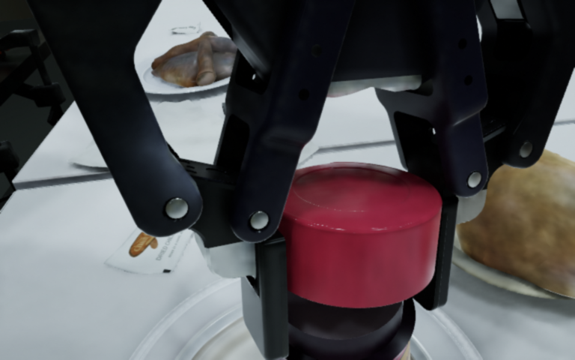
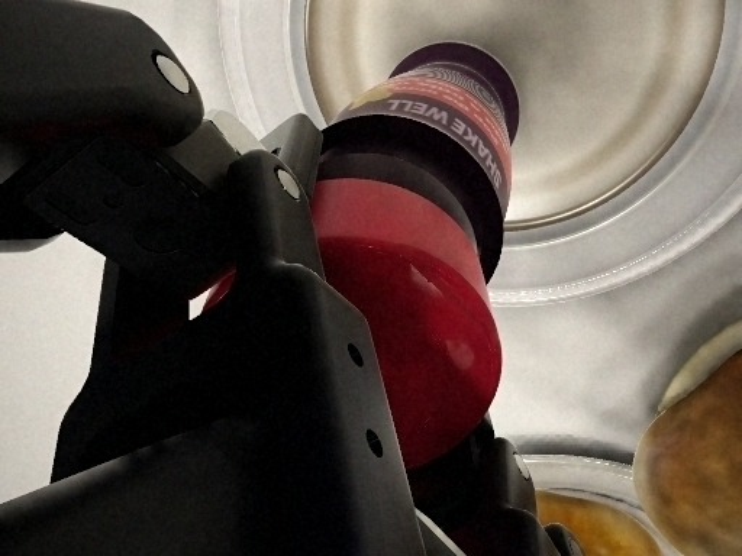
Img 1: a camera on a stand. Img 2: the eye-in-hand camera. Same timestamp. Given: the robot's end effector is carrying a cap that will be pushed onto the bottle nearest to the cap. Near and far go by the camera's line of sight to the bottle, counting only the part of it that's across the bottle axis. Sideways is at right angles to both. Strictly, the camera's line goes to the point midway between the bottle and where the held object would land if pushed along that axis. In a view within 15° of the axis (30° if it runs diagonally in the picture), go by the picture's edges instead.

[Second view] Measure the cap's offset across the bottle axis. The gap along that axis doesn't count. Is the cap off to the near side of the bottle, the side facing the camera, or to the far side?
far

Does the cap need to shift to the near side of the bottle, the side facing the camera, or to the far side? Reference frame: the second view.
near

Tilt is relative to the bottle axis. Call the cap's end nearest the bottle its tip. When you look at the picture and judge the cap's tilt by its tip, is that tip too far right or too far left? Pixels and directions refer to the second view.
The tip is too far left.

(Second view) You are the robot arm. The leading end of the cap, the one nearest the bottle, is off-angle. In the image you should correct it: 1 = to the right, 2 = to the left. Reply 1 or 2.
1
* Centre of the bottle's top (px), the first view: (336, 281)
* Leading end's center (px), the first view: (347, 256)
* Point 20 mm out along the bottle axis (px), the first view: (334, 234)
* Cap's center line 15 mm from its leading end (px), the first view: (349, 210)
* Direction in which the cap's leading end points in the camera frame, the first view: [0.01, 0.93, 0.36]
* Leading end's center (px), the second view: (351, 300)
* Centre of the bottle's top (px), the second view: (372, 254)
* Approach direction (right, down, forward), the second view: [0.25, -0.49, 0.84]
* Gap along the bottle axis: 1.3 cm
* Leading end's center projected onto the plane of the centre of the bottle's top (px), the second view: (368, 269)
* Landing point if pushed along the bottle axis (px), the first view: (347, 285)

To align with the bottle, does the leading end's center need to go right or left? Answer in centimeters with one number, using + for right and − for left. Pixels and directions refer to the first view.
-0.4

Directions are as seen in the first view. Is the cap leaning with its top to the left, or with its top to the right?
Top to the right

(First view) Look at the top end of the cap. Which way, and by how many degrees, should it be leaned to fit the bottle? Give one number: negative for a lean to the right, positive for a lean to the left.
+3.1°

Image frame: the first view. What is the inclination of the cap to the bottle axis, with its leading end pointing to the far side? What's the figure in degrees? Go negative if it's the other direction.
-13.8

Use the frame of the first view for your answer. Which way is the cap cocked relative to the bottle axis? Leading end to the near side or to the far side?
Near side
